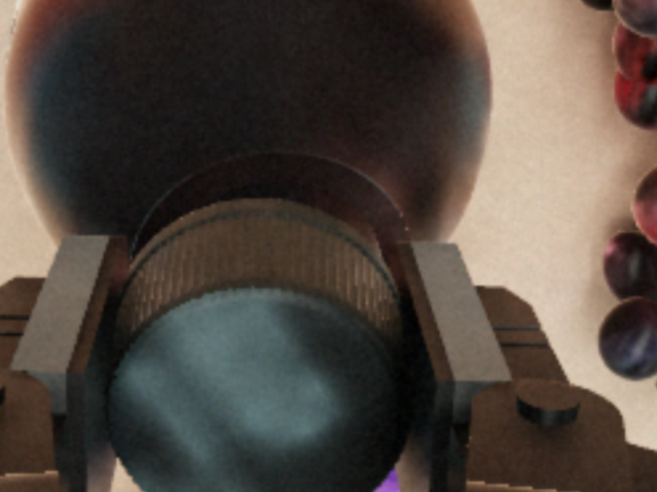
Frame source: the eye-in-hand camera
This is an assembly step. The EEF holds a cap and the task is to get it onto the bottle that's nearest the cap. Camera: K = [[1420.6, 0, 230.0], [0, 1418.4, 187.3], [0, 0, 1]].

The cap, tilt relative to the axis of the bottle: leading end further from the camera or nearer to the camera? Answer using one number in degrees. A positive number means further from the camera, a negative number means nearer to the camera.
8
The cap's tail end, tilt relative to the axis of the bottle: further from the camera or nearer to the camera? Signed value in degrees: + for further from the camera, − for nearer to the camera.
-8
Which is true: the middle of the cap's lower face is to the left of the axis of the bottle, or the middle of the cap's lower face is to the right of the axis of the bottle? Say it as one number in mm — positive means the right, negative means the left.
-2.2
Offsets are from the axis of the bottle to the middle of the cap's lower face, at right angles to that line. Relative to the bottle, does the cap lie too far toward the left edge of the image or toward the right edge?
It lies too far toward the left edge.
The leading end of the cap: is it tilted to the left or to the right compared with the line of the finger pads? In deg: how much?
0 degrees
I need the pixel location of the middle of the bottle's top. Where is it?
(272, 274)
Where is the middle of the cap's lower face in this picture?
(258, 325)
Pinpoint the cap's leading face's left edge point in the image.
(117, 339)
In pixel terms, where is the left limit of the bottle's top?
(130, 293)
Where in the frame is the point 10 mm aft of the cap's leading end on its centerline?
(258, 377)
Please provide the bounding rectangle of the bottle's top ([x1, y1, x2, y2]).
[130, 154, 413, 381]
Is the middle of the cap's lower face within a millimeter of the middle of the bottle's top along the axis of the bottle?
no
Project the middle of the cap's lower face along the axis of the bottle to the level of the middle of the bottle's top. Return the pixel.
(252, 274)
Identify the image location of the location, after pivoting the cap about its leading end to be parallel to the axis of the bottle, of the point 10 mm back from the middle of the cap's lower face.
(266, 387)
